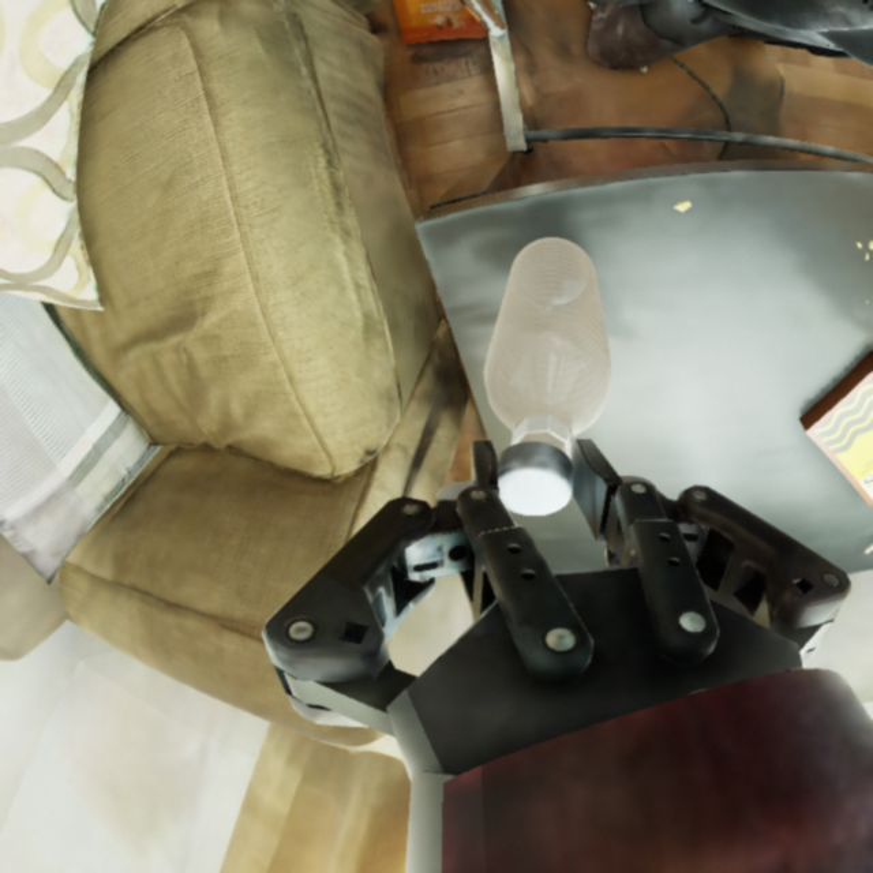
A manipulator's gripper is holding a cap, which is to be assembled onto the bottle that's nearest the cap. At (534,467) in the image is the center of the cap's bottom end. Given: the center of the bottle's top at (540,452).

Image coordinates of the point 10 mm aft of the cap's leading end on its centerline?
(532,488)

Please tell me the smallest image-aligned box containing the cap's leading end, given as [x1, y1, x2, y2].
[495, 440, 572, 491]

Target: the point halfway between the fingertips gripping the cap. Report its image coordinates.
(532,462)

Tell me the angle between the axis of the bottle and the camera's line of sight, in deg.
43°

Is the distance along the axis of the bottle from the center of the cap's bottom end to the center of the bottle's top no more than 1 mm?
no

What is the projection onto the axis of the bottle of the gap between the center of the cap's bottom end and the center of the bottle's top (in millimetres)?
9 mm

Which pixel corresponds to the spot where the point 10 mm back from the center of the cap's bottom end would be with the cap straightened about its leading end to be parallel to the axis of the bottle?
(532,486)

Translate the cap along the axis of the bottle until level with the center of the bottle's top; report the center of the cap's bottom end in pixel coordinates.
(535,452)

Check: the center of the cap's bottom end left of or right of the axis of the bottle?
left

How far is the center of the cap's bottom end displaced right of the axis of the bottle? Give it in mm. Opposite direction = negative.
-2
